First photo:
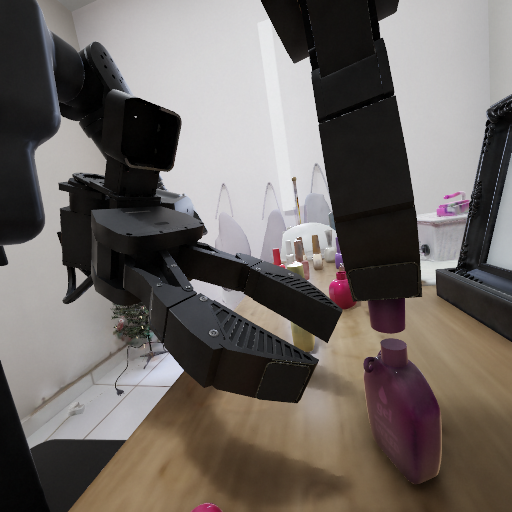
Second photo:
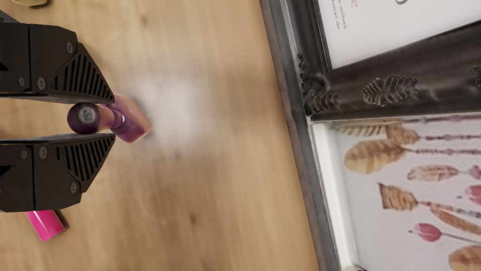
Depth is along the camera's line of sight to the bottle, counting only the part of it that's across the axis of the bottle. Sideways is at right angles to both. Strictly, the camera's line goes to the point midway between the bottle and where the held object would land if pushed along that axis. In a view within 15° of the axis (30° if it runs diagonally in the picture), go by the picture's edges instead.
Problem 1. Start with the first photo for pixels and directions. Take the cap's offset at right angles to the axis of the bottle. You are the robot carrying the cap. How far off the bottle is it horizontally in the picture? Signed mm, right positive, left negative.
-2 mm
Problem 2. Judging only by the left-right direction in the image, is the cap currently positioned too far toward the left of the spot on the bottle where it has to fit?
Yes
